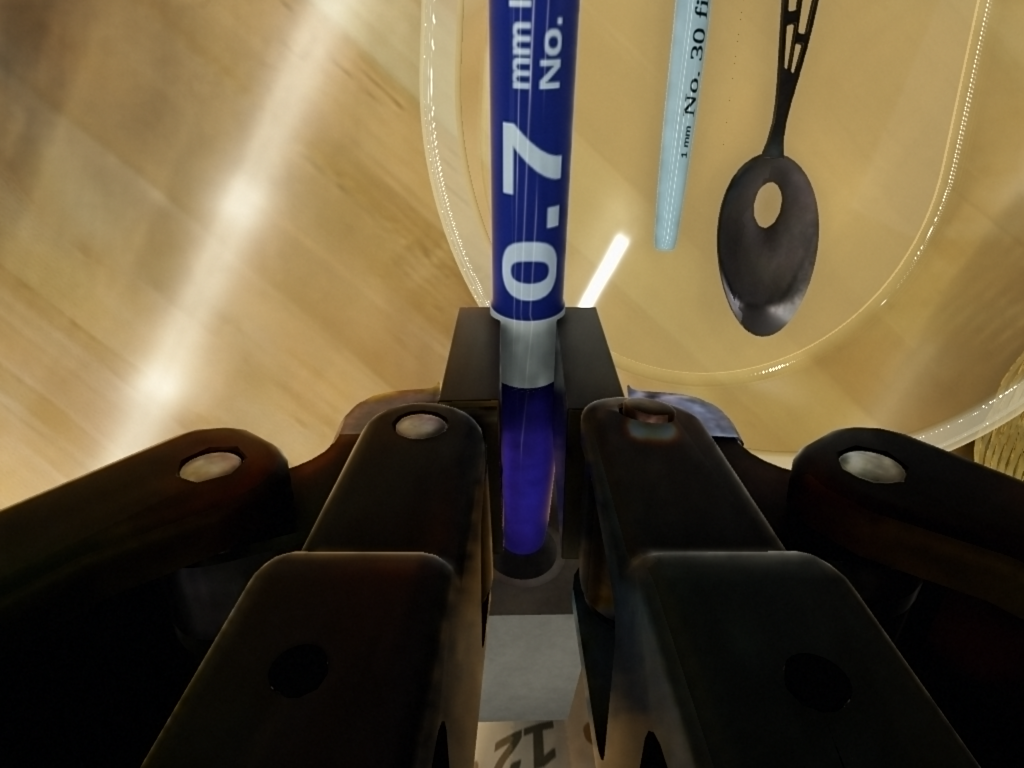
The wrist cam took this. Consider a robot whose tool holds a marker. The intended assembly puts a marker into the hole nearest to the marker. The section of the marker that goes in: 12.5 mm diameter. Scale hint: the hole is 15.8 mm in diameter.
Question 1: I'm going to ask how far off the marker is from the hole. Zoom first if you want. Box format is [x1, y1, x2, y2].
[300, 370, 580, 650]
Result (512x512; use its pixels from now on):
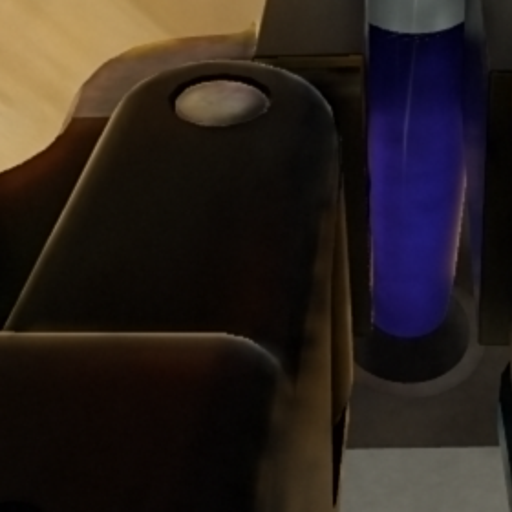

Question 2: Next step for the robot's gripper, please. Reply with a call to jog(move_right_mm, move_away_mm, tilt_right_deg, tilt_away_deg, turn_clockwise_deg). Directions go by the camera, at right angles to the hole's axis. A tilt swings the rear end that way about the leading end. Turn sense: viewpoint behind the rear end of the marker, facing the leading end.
jog(-0.1, -0.7, 4, 0, 0)
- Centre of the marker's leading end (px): [407, 304]
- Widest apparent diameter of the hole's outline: 133 px
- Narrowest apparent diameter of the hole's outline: 107 px
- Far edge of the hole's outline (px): [410, 275]
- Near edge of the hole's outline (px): [397, 382]
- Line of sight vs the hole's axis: 39°
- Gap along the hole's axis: 3.2 mm
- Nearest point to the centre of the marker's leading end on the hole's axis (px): [406, 308]
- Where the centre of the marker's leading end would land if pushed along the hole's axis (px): [405, 322]
